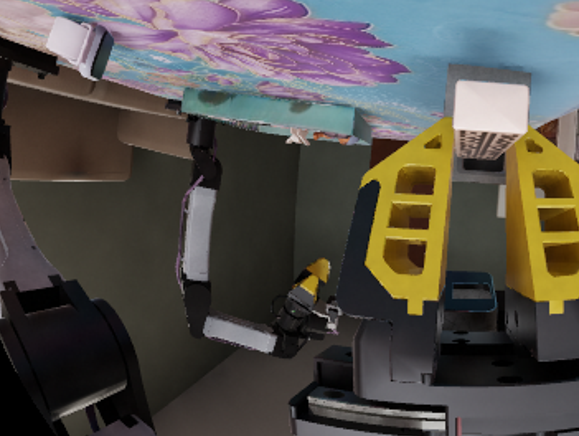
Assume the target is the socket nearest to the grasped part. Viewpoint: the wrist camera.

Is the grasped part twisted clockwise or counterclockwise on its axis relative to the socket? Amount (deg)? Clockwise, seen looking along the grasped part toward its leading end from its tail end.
counterclockwise, 1 degree

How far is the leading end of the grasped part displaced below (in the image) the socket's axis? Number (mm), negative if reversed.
-4.0

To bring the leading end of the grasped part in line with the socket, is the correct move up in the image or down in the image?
down

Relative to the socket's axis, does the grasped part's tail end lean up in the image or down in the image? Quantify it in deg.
up, 4 degrees

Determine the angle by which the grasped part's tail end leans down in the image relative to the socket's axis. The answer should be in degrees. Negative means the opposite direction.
-4

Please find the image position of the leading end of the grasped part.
(476, 145)

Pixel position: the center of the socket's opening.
(486, 154)

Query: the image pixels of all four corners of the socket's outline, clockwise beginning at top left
(464, 135), (510, 138), (508, 173), (461, 169)

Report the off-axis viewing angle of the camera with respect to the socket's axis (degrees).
3 degrees

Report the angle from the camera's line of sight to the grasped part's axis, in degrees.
7 degrees

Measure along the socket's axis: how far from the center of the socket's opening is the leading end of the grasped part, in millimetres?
Hard to tell from nearly end-on: about 0 to 11 mm. A look from the side would settle it.

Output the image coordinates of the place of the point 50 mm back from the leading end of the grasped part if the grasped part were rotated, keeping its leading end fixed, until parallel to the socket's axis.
(478, 136)

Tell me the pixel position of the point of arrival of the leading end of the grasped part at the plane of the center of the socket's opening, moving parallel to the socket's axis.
(476, 145)
